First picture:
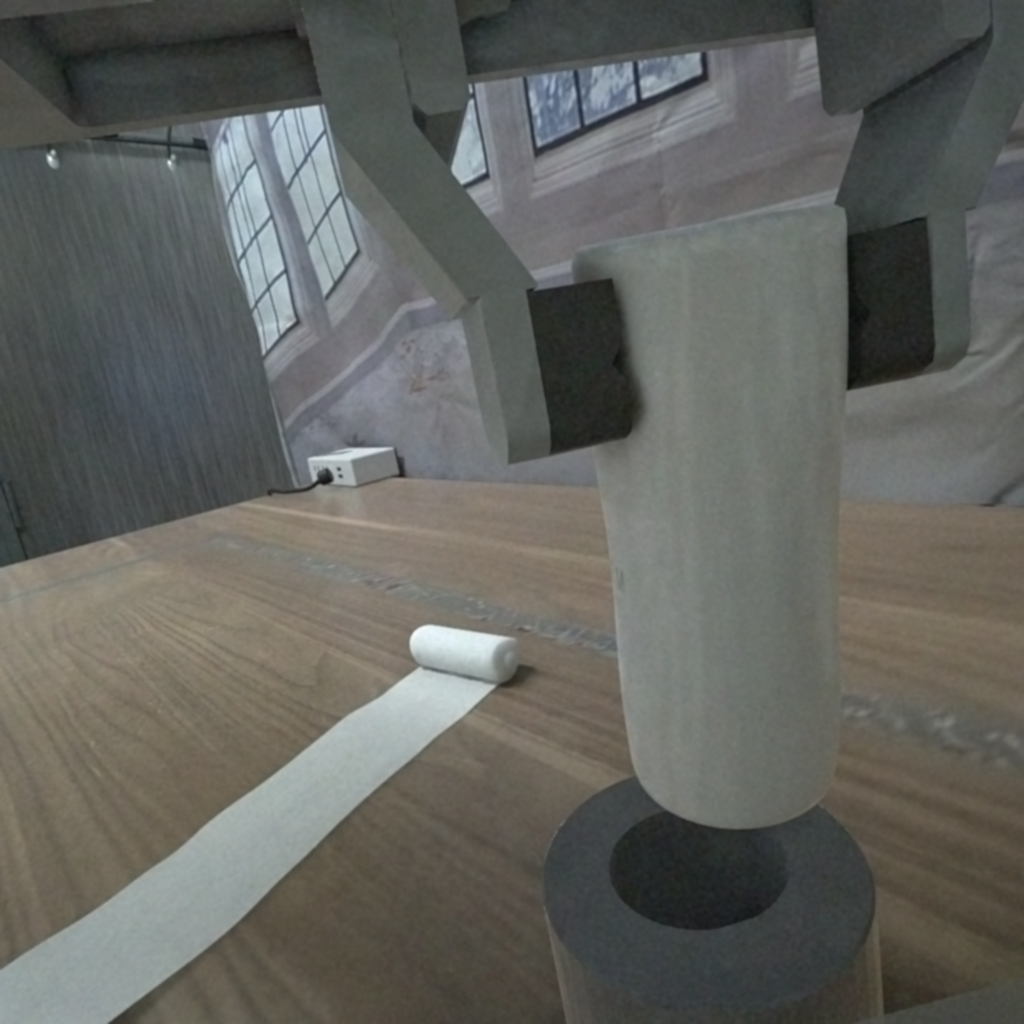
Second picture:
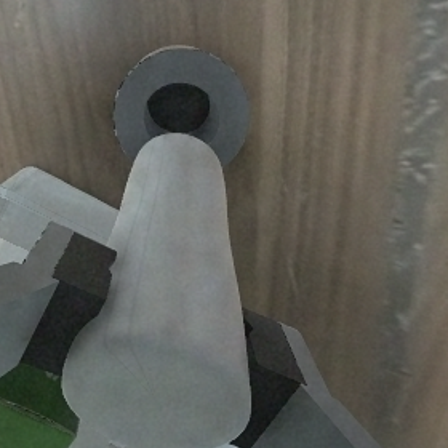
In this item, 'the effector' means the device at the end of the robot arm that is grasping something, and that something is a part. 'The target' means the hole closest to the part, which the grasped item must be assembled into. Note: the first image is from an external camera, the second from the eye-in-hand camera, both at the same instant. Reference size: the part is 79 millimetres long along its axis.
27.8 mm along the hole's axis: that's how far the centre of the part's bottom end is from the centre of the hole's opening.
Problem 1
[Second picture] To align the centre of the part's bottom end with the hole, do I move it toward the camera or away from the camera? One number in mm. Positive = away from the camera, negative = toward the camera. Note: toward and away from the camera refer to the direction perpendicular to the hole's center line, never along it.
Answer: -12
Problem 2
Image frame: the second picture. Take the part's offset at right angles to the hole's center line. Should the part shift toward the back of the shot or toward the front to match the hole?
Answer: Toward the front
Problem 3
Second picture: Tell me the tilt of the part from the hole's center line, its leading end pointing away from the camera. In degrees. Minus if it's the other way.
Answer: -6
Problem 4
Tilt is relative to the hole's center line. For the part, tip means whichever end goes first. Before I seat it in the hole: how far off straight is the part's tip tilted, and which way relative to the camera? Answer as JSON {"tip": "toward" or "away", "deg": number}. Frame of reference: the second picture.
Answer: {"tip": "toward", "deg": 6}
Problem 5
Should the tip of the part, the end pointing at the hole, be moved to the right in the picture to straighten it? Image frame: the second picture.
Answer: No
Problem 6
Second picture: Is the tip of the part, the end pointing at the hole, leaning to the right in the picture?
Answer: Yes
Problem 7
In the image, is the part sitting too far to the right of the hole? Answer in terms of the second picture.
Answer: No
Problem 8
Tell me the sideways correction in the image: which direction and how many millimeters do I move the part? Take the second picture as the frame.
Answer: Right, 4 mm
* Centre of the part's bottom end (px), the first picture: (731, 758)
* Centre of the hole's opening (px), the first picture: (696, 861)
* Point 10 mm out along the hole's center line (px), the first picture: (690, 814)
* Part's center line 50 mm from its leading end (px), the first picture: (714, 461)
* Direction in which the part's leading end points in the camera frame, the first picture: [0.16, 0.92, 0.37]
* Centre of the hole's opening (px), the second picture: (181, 119)
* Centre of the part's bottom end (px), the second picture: (178, 169)
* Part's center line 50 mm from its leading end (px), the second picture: (168, 271)
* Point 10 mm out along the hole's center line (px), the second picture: (182, 124)
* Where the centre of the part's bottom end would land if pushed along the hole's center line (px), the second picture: (176, 146)
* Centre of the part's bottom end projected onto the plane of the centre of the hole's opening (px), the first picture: (747, 903)
